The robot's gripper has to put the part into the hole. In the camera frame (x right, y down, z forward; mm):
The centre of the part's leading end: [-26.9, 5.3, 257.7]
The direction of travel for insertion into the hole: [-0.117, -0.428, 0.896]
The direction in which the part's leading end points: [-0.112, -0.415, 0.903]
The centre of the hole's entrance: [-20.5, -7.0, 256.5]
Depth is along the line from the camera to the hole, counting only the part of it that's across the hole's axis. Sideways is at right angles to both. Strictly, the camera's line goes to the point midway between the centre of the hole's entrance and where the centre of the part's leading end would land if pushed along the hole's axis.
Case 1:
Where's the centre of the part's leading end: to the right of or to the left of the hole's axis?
left
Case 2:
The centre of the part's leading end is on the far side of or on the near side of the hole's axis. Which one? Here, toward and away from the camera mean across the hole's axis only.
far side
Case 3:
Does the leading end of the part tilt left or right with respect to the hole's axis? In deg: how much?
0 degrees
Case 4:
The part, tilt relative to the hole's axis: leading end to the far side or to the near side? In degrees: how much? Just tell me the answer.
far side, 1 degree
